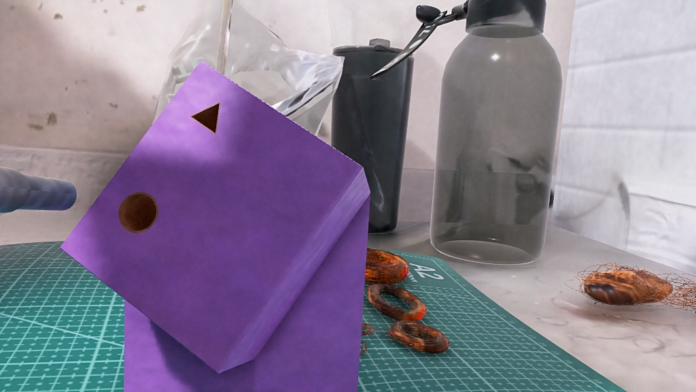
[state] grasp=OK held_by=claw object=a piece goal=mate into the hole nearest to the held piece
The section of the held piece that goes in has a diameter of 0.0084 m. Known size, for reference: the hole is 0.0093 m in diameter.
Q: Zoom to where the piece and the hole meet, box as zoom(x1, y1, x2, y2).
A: zoom(0, 80, 240, 320)
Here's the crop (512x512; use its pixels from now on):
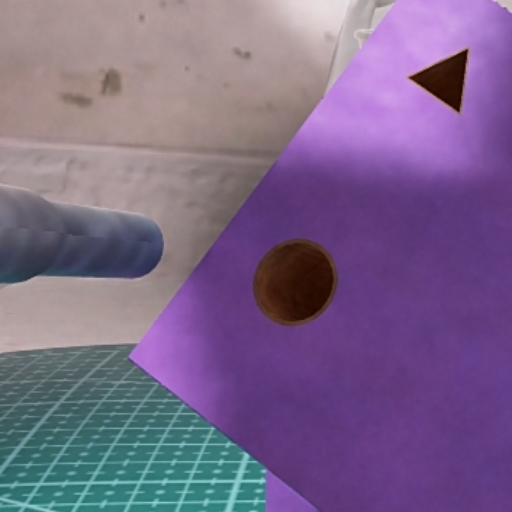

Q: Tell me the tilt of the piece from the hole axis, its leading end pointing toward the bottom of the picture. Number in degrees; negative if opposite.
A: -7

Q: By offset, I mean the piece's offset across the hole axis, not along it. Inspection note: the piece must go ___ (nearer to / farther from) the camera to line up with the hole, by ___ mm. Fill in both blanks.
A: Nearer to, 3.9 mm

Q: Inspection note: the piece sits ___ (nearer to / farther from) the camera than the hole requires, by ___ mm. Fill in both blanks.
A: Farther from, 3.9 mm

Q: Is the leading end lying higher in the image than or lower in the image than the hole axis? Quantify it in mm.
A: Lower, 1.4 mm

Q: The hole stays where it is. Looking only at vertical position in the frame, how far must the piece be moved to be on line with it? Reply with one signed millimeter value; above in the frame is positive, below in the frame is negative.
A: +1.4 mm
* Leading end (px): (138, 246)
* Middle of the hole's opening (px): (295, 282)
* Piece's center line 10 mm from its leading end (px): (70, 240)
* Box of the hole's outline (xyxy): [256, 242, 333, 321]
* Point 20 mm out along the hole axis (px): (201, 251)

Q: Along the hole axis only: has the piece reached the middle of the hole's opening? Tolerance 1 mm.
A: No
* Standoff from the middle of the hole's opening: 23.9 mm
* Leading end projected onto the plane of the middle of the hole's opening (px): (261, 284)
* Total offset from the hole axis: 4.1 mm
